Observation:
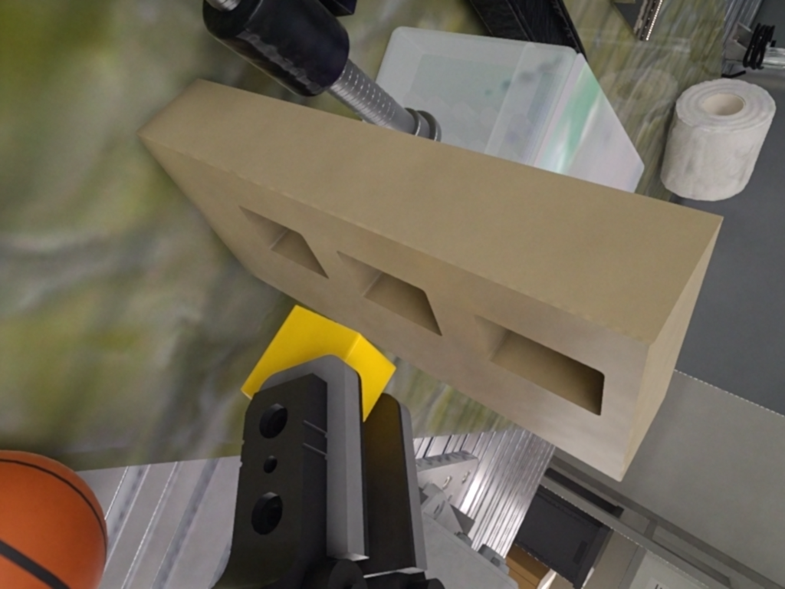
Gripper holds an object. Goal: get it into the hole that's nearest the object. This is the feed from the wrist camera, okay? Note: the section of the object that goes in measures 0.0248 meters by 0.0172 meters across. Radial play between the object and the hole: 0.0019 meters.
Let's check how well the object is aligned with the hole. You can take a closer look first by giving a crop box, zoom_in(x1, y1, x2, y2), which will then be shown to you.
zoom_in(290, 190, 500, 400)
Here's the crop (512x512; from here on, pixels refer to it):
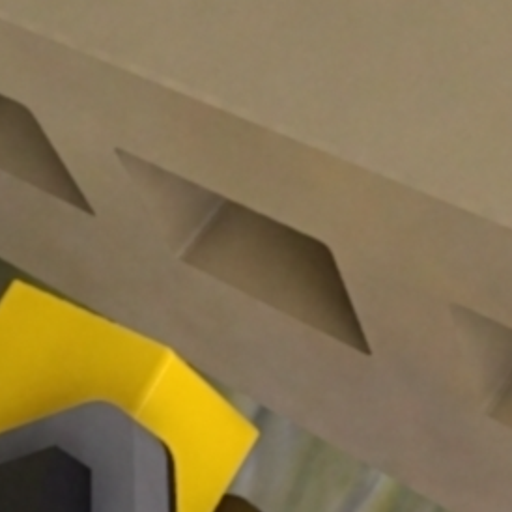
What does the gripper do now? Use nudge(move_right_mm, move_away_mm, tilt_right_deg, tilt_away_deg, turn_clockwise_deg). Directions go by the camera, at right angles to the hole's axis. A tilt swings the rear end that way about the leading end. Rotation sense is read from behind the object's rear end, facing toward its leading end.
nudge(2.0, 0.7, -6, -4, 10)
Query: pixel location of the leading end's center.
[135, 354]
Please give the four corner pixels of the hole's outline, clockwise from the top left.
[110, 144], [329, 244], [373, 358], [175, 257]
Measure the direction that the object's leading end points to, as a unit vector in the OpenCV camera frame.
[0.52, -0.81, 0.26]
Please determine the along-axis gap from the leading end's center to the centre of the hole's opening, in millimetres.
16 mm
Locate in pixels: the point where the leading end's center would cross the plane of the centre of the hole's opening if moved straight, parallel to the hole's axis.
[229, 238]
